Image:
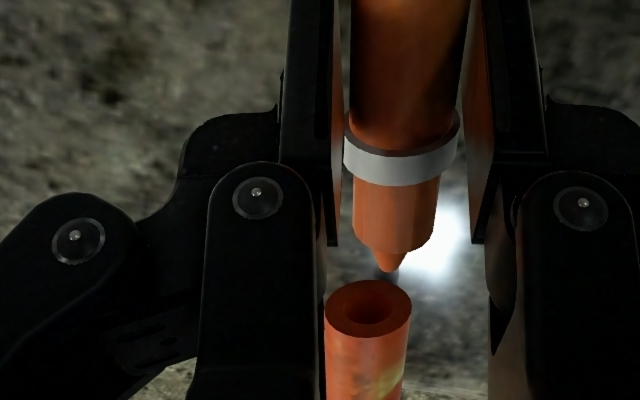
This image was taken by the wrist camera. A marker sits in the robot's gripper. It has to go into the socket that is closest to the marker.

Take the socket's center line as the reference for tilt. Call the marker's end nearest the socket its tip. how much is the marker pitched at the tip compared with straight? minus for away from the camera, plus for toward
-8.0°

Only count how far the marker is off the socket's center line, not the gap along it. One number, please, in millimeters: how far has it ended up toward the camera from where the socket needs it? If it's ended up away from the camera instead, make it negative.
+3.0 mm

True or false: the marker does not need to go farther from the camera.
False

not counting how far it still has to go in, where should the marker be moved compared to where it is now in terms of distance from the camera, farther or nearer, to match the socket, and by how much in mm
farther, 3.0 mm

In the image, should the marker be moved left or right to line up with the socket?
Left
